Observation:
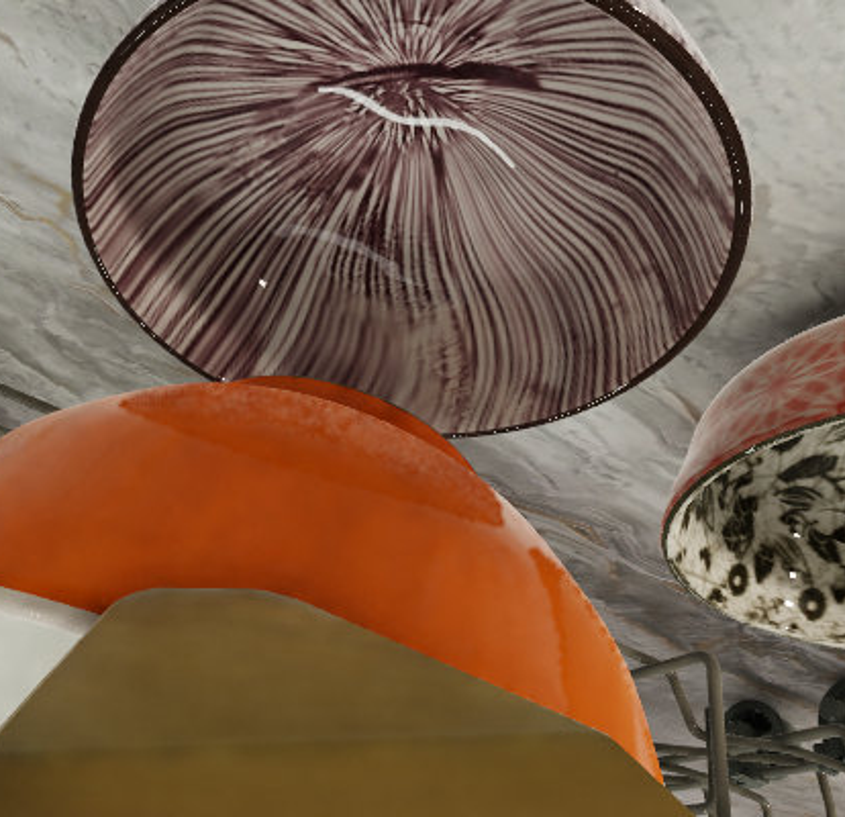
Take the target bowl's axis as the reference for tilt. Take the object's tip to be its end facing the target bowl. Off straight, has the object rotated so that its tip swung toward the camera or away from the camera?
Away from the camera
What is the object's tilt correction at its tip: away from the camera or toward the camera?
The tip needs 2° toward the camera.
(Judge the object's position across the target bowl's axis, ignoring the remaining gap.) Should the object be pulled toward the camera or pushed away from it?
pulled
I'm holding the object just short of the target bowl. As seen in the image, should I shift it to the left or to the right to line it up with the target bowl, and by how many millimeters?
To the right, 1.0 mm
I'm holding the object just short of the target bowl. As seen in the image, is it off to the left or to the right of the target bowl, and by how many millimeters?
To the left, 1.0 mm
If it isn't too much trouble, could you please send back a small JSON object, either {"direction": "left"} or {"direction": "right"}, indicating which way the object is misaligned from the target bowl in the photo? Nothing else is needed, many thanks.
{"direction": "left"}
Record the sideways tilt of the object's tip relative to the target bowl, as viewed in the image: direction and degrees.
Right, 9°
